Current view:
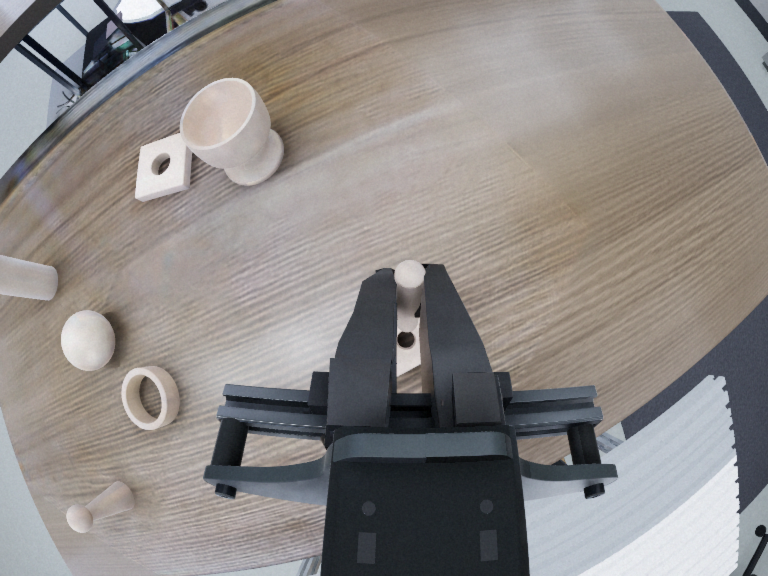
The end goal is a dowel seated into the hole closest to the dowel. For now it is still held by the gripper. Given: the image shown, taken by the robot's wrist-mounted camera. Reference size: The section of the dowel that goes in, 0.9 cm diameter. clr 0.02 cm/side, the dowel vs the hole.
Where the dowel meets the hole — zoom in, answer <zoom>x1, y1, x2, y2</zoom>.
<zoom>360, 280, 460, 380</zoom>
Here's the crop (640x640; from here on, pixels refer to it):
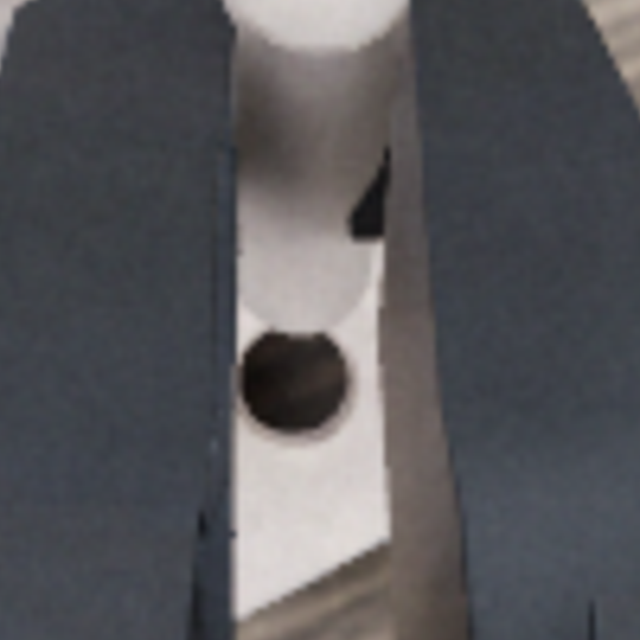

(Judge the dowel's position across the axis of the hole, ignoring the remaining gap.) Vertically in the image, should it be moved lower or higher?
Lower

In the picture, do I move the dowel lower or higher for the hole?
Move it lower in the picture.

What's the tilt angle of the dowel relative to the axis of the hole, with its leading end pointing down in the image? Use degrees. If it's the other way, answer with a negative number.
16

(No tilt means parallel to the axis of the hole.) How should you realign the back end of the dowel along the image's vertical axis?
Tilt it down
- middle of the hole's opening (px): (294, 384)
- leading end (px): (300, 268)
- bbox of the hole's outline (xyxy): [231, 321, 357, 447]
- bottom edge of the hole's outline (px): (294, 447)
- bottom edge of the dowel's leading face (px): (301, 336)
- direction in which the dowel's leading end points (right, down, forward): [0.05, 0.37, 0.93]
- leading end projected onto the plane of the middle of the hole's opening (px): (296, 276)
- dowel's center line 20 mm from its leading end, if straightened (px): (304, 263)
